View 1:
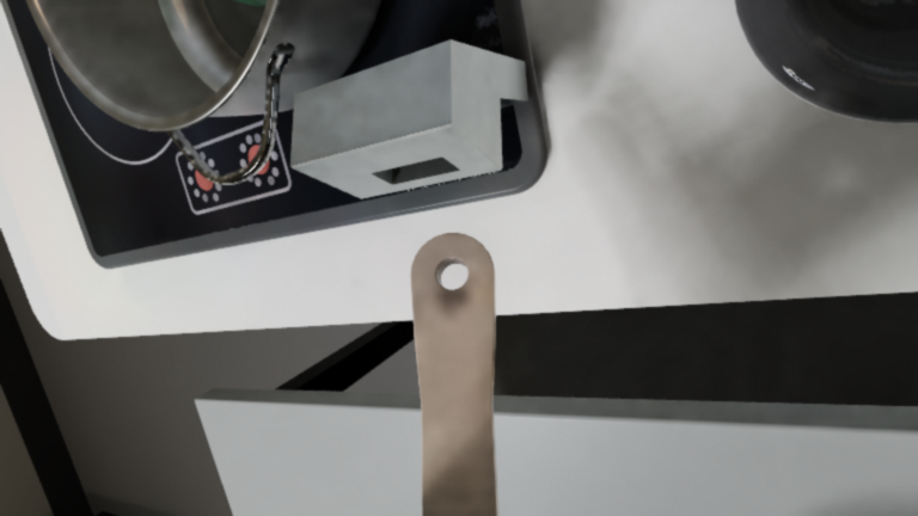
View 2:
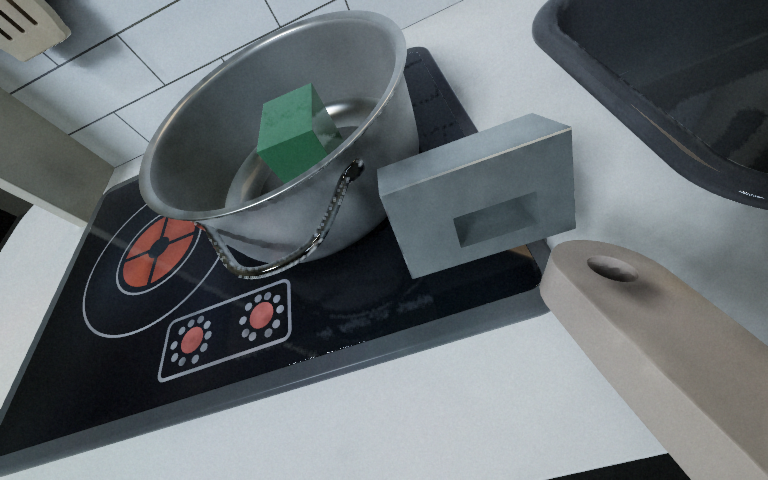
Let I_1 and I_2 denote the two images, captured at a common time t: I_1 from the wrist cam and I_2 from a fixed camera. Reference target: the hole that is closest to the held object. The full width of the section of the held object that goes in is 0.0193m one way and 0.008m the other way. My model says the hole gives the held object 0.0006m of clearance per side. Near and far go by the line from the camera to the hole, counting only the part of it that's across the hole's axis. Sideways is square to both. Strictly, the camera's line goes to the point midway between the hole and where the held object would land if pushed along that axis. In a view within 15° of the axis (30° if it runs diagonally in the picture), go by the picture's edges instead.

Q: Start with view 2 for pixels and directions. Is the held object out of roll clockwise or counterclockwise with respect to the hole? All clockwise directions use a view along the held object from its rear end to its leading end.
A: Clockwise

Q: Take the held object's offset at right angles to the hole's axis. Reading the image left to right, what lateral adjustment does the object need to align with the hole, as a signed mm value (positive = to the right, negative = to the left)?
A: -7.0 mm

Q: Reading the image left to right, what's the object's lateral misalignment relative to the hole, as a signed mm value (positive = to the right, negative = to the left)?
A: +7.0 mm

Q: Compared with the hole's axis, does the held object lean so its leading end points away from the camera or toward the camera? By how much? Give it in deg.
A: 1 degree toward

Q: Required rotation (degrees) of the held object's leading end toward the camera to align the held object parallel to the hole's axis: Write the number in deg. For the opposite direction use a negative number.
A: -1
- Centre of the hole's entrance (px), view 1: (415, 171)
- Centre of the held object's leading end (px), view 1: (453, 236)
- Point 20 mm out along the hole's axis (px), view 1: (415, 250)
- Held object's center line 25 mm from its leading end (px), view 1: (455, 343)
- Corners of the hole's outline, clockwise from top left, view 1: (370, 173), (442, 156), (460, 170), (392, 184)
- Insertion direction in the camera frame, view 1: [-0.01, -0.98, 0.21]
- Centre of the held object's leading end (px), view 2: (572, 255)
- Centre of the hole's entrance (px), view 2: (496, 220)
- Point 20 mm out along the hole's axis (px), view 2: (533, 267)
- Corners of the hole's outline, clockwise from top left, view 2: (452, 218), (536, 190), (540, 223), (460, 248)
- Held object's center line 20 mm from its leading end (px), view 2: (649, 330)
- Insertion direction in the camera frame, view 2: [-0.05, -0.51, 0.86]
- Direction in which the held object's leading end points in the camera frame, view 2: [-0.06, -0.51, 0.86]
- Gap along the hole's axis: 17.3 mm
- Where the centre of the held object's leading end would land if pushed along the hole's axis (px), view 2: (534, 217)
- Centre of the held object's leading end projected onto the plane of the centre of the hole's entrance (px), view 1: (452, 168)

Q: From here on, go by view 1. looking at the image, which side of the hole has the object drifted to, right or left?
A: right

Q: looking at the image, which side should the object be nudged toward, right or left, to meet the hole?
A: left
